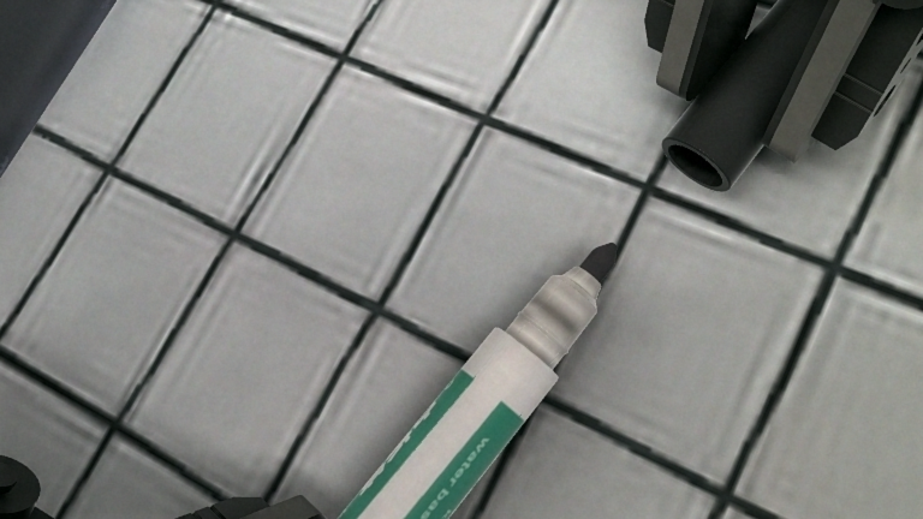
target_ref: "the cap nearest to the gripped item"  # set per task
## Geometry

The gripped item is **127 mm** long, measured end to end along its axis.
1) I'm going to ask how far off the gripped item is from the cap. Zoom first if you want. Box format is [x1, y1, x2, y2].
[480, 50, 830, 400]
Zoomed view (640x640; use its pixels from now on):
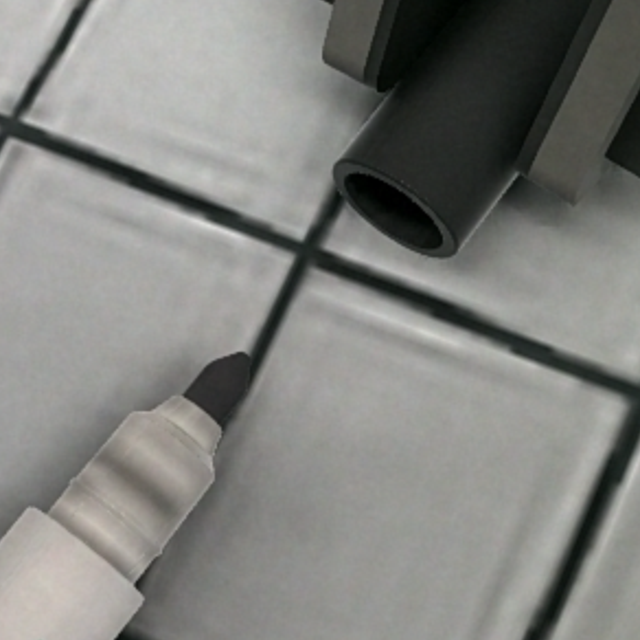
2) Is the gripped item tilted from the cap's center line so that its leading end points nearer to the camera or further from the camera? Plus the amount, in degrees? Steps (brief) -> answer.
If it were straight, the gripped item would be seen about 77° from end-on
It's seen about 77° from end-on
Its tail end leans 77 - 77 = 0°
Final answer: 0°
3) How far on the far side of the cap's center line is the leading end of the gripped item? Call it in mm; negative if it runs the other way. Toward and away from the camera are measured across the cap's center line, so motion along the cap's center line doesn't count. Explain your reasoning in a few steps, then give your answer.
Leading end at (246, 354), cap at (392, 211)
Gap along the axis ≈ 21.9 mm
Pushed straight in, it lands at (374, 190)
Its miss has a component of 5.3 px nearer to the camera
Scale that way ≈ 3.34 px/mm
Offset = 5.3 / 3.34 = 1.6 mm
Final answer: -1.6
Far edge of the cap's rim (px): (380, 226)
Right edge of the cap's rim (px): (440, 246)
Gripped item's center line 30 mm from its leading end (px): (61, 584)
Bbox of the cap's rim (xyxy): [344, 172, 442, 249]
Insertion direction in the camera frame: [0.62, -0.77, 0.11]
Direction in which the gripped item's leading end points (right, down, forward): [0.63, -0.76, 0.12]
